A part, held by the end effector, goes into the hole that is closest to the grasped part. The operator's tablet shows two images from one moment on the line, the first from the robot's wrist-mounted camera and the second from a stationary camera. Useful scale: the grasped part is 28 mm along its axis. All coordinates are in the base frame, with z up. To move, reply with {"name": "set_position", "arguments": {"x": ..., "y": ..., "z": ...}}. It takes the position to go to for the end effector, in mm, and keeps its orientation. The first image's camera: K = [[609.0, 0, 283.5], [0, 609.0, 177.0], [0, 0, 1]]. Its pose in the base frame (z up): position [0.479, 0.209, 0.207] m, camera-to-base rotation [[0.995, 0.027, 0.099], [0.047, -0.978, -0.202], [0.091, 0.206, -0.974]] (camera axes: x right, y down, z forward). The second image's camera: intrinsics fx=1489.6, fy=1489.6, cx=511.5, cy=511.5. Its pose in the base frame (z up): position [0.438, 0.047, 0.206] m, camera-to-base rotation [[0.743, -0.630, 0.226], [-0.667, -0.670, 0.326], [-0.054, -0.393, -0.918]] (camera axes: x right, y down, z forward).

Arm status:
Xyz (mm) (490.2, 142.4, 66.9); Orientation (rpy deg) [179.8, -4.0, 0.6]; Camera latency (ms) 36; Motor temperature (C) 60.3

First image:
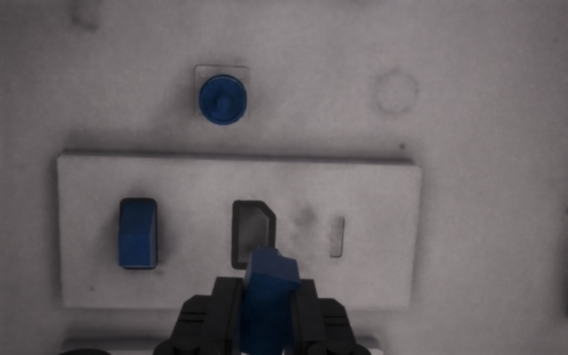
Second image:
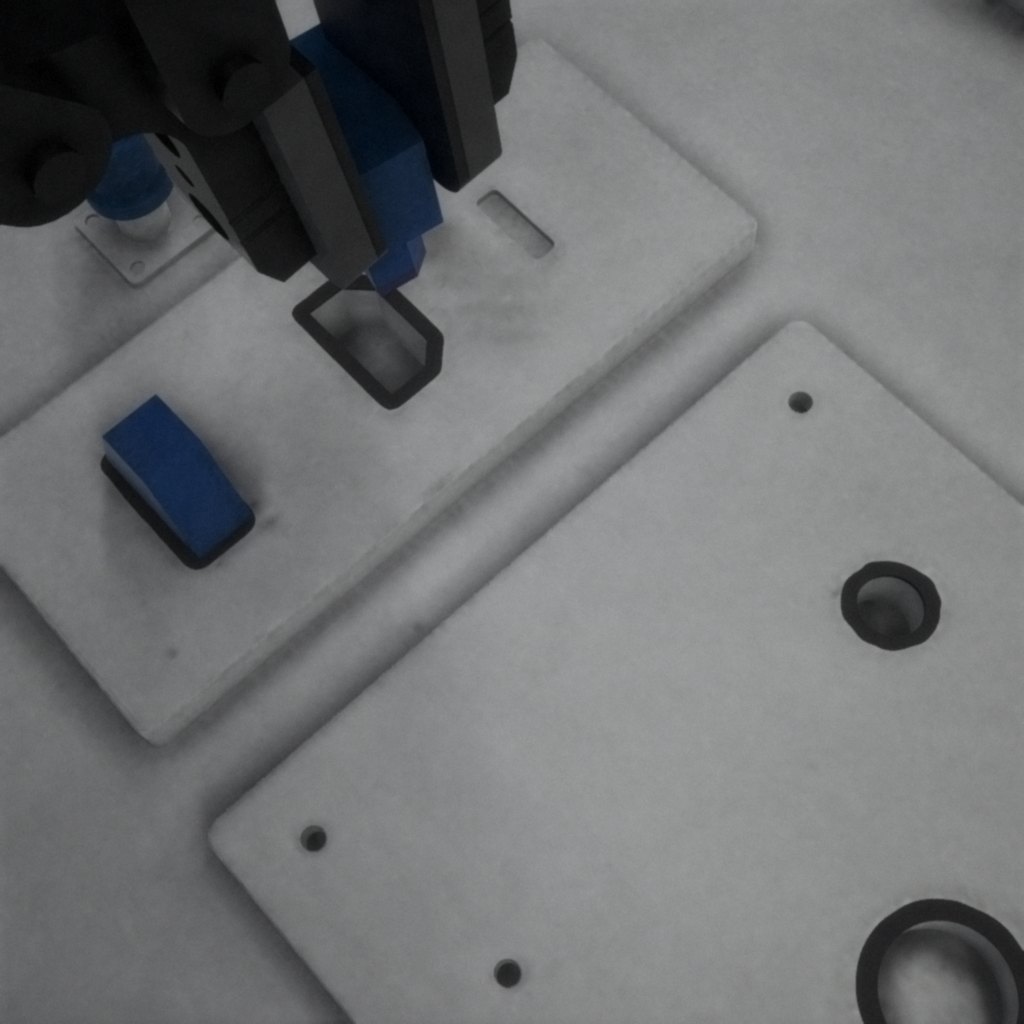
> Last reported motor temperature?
60.3 C

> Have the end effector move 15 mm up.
{"name": "set_position", "arguments": {"x": 490.2, "y": 142.4, "z": 81.9}}

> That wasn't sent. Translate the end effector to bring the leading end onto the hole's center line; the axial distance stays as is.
{"name": "set_position", "arguments": {"x": 487.9, "y": 145.9, "z": 66.9}}
